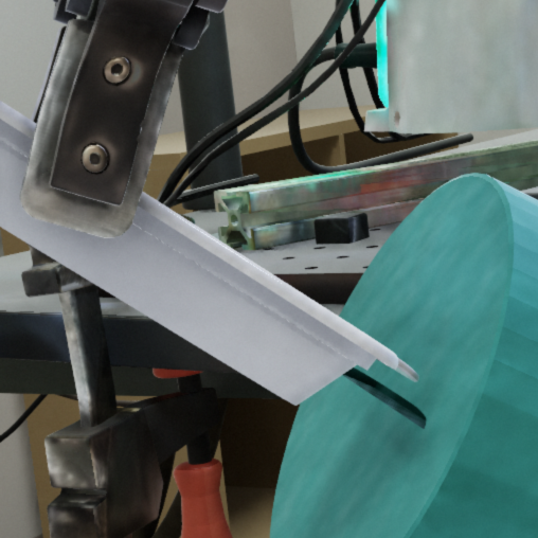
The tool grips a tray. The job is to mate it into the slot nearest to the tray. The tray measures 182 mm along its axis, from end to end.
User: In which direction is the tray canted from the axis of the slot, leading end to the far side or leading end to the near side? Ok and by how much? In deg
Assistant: 0°
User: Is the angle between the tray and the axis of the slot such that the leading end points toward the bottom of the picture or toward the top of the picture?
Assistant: Down
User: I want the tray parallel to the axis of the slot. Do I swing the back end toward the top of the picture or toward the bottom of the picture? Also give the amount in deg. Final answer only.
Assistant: 8° down
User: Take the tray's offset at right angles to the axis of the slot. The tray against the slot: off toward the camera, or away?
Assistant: toward the camera
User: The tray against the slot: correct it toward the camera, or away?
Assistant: away
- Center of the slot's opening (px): (379, 391)
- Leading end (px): (392, 364)
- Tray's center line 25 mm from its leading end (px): (307, 310)
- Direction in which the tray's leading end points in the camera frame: [0.79, 0.52, 0.32]
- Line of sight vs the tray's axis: 71°
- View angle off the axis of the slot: 70°
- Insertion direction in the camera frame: [0.86, 0.39, 0.33]
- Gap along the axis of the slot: 6.0 mm
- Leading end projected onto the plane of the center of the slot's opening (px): (413, 373)
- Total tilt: 8°
